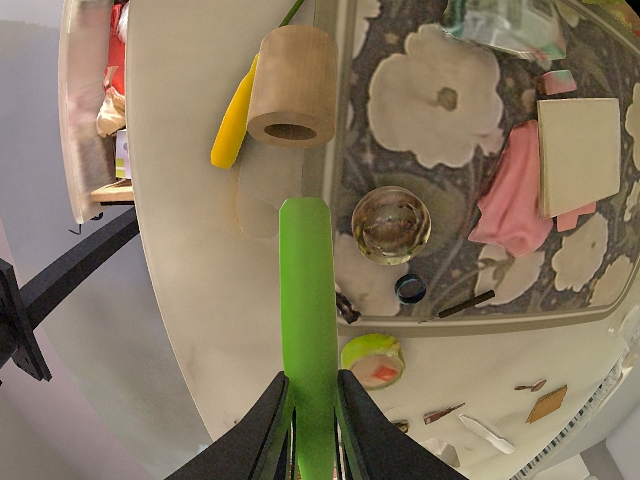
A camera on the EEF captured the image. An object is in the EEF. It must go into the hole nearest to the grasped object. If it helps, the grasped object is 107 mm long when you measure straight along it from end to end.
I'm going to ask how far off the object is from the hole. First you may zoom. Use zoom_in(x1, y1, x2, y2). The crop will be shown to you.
zoom_in(130, 50, 470, 390)
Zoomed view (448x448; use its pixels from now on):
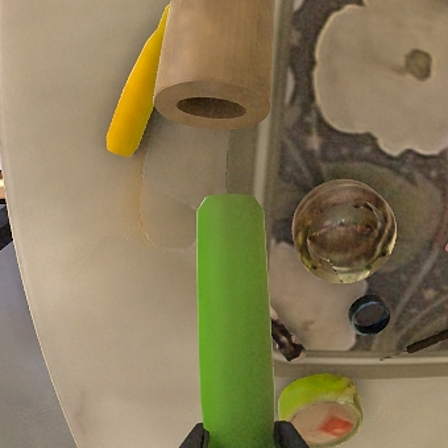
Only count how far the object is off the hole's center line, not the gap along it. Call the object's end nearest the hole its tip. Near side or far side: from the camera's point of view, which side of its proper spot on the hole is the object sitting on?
Near side
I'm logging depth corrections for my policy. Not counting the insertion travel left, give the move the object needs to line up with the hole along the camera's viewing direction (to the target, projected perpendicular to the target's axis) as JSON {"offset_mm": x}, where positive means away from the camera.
{"offset_mm": 3.0}
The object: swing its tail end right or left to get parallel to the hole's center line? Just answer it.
Left
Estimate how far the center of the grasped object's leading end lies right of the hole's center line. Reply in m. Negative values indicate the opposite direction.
+0.0064
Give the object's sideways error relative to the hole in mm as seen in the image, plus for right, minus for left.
+6.4 mm
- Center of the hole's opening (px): (211, 108)
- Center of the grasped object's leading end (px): (230, 197)
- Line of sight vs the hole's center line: 65 deg
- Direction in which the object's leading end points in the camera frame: [-0.04, -1.00, 0.07]
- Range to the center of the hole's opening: 10.3 cm
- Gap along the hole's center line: 0.0241 m
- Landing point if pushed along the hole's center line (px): (236, 105)
